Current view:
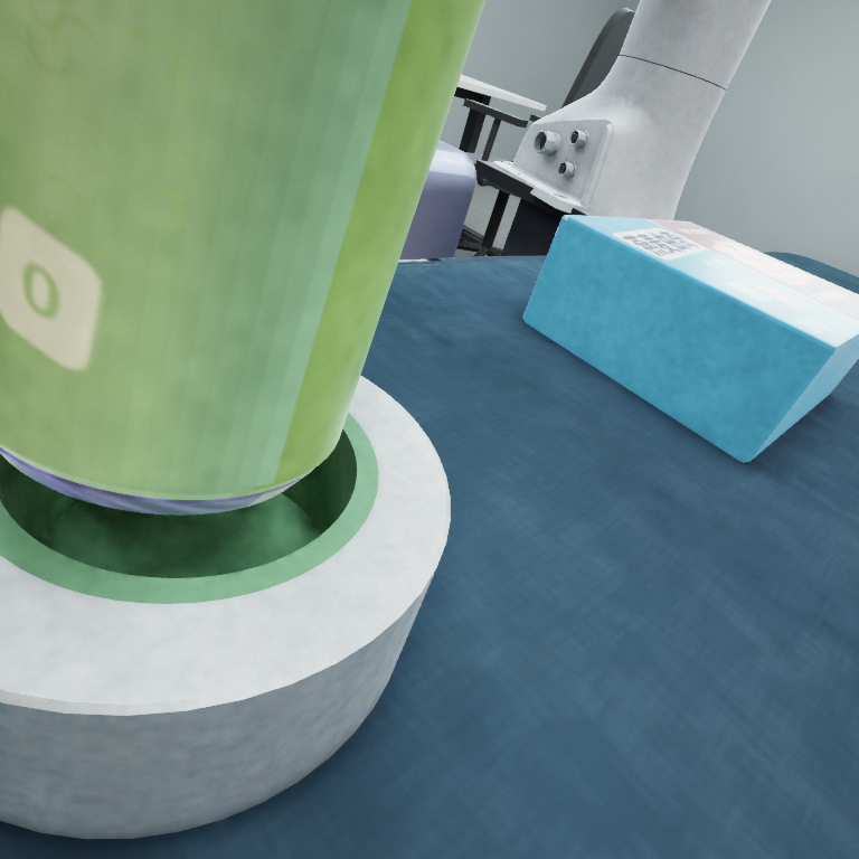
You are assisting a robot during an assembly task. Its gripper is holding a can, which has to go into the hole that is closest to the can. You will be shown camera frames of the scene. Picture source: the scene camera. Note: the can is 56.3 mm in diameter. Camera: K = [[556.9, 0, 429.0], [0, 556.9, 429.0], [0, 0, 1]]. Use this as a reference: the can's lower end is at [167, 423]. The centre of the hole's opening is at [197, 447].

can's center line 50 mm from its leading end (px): [224, 105]
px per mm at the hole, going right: 6.0
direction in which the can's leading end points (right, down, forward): [-0.35, 0.84, 0.42]
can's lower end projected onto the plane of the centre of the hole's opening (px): [167, 447]
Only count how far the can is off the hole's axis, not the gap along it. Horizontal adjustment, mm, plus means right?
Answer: 4.8 mm
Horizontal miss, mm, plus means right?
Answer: -4.8 mm
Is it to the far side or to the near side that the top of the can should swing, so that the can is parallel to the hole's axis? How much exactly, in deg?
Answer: near side, 6°
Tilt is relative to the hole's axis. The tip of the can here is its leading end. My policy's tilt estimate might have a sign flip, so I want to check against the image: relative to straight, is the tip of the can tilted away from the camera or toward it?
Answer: The tip is tilted toward the camera.
